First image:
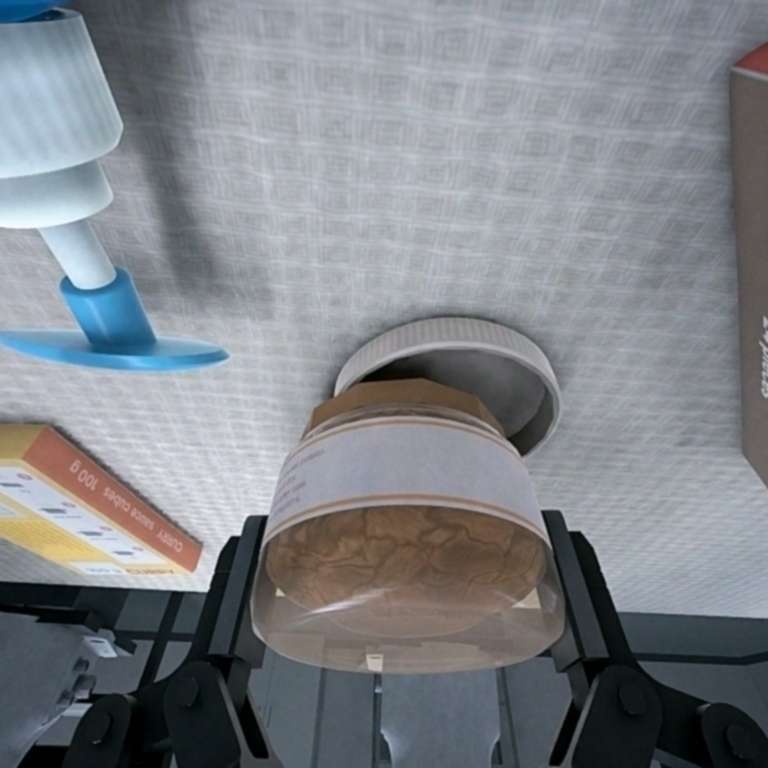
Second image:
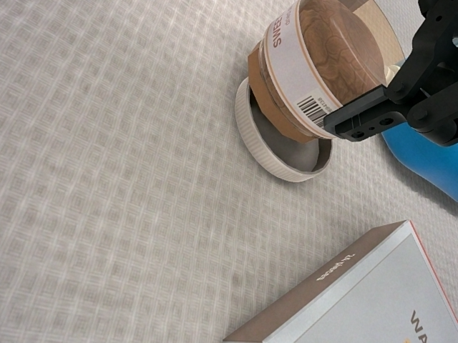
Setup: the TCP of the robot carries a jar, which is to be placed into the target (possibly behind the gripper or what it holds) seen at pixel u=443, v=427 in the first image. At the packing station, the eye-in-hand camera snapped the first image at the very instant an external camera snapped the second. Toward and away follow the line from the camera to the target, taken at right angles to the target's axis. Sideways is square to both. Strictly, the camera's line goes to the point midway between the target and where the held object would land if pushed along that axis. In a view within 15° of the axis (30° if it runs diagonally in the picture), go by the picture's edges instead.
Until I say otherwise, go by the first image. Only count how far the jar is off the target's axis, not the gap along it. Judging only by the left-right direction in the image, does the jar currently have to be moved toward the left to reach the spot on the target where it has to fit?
No
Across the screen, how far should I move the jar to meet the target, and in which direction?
16 mm to the right
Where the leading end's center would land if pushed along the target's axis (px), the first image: (401, 440)
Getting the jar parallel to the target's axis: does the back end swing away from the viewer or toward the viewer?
Away
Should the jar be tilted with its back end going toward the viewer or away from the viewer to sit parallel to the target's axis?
Away
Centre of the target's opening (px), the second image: (293, 118)
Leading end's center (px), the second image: (288, 91)
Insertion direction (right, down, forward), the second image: [-0.59, 0.33, 0.74]
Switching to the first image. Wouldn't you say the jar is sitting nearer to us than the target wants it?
No
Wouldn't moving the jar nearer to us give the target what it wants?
Yes
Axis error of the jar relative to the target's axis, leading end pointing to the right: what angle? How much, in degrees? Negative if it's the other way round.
-1
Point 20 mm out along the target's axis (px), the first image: (448, 475)
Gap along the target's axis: 5 mm
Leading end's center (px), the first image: (401, 450)
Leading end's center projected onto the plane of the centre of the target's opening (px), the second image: (284, 94)
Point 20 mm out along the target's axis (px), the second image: (316, 104)
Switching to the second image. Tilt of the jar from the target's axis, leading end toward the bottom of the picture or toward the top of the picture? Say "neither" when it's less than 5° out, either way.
neither
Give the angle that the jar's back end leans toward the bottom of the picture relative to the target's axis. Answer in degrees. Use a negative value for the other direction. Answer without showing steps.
2
